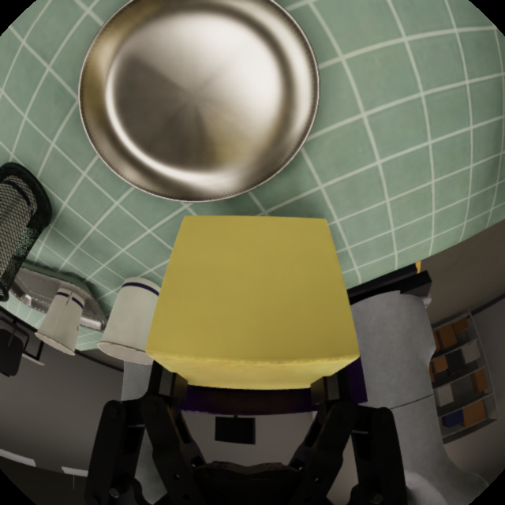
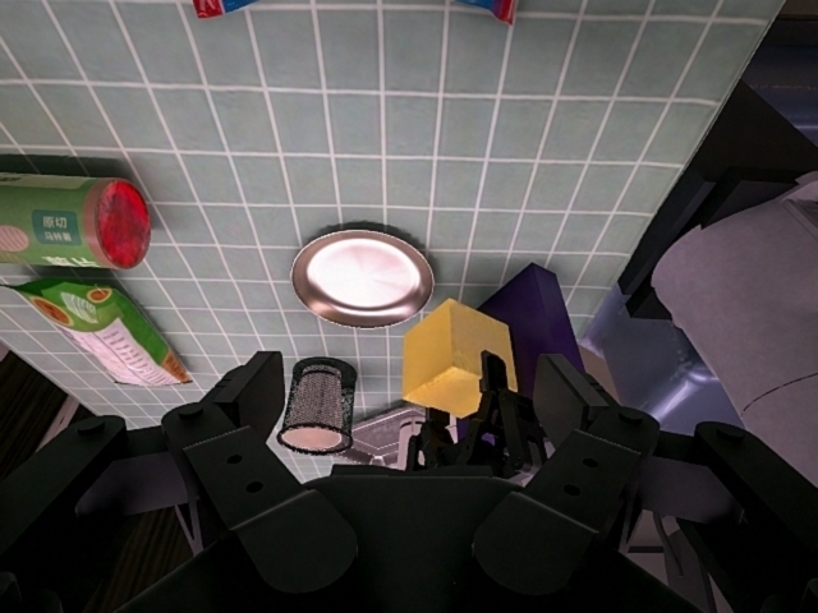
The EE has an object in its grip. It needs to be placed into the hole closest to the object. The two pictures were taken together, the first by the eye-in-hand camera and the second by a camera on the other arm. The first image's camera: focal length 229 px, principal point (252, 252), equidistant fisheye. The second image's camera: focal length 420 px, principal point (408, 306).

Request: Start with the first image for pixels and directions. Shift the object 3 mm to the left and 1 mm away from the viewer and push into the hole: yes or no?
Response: No. Tilt the object's back end 4° to the left, pivoting on its leading end. Then make that move, and guide it straight in.
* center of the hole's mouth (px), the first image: (246, 341)
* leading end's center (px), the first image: (250, 337)
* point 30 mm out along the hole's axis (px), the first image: (243, 324)
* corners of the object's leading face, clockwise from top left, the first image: (201, 289), (301, 293), (309, 388), (187, 384)
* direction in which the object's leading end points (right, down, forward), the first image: [-0.03, 0.66, 0.75]
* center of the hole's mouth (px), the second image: (490, 376)
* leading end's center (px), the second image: (484, 372)
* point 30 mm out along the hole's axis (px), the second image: (465, 367)
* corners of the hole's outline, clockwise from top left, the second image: (463, 362), (511, 327), (523, 393), (470, 424)
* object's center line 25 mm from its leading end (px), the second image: (464, 364)
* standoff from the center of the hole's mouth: 10 mm
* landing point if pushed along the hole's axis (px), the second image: (492, 375)
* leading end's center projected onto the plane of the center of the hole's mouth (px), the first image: (250, 341)

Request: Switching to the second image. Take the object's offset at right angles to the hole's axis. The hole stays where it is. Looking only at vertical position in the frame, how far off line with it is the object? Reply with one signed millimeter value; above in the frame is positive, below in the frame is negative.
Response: +2 mm

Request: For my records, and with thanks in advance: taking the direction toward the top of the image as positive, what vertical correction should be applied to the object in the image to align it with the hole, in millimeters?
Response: -2 mm

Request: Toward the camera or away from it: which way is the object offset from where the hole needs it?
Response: Toward

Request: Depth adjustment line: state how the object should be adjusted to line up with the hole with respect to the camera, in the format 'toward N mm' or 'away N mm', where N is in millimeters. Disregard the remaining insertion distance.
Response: away 3 mm
